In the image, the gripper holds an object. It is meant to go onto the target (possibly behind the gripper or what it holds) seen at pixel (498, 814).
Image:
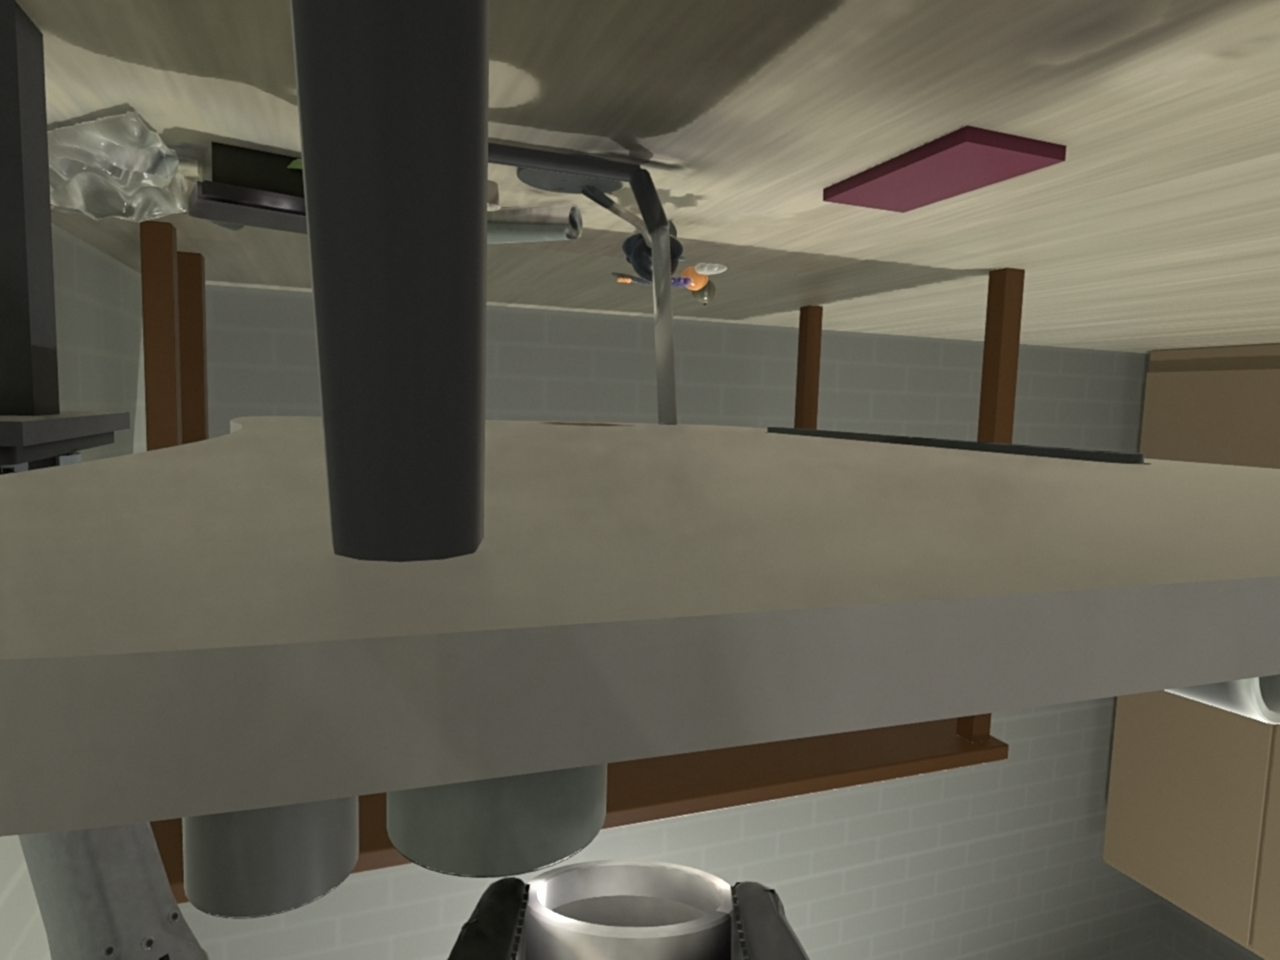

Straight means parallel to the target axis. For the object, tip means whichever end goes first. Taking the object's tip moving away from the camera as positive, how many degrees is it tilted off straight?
15.7°
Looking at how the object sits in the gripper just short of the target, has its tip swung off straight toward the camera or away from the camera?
Its tip has swung 15.7° away from the camera.
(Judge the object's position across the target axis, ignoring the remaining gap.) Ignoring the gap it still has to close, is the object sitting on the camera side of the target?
Yes
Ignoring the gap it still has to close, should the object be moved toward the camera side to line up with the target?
No
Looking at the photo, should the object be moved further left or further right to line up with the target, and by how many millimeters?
Further left, 16 mm
